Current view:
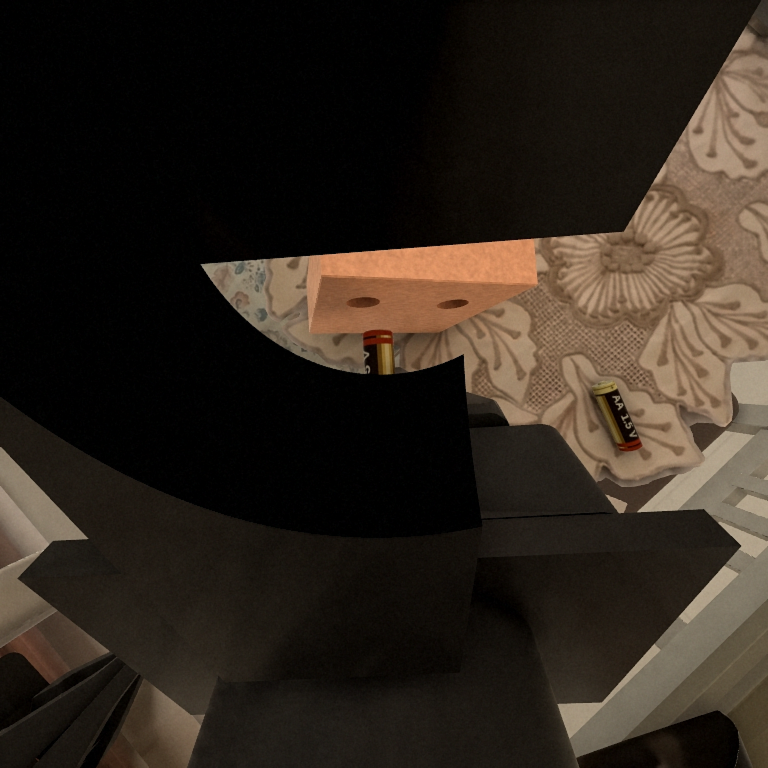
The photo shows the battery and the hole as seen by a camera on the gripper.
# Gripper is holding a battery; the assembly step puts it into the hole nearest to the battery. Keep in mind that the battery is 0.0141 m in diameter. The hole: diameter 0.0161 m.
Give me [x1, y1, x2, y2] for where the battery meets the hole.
[290, 250, 430, 390]
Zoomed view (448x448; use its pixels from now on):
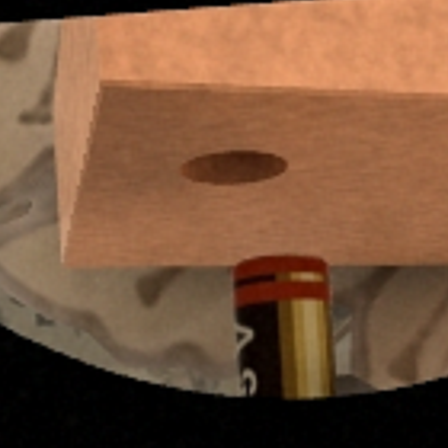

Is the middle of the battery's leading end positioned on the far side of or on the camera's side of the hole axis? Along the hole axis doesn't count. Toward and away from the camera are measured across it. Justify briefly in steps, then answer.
Leading end at (279, 261), hole at (233, 168)
Gap along the axis ≈ 14.8 mm
Pushed straight in, it lands at (272, 160)
Its miss has a component of 6.1 px towards the camera
Scale that way ≈ 2.09 px/mm
Offset = 6.1 / 2.09 = 2.9 mm
So: camera's side
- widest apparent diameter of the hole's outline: 109 px
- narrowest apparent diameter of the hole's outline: 33 px
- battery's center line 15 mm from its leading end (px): (286, 365)
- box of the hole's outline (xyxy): [178, 151, 288, 184]
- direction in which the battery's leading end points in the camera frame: [-0.07, -1.00, 0.02]
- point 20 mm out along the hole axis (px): (242, 303)
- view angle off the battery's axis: 79 degrees
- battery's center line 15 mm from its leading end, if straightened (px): (286, 365)
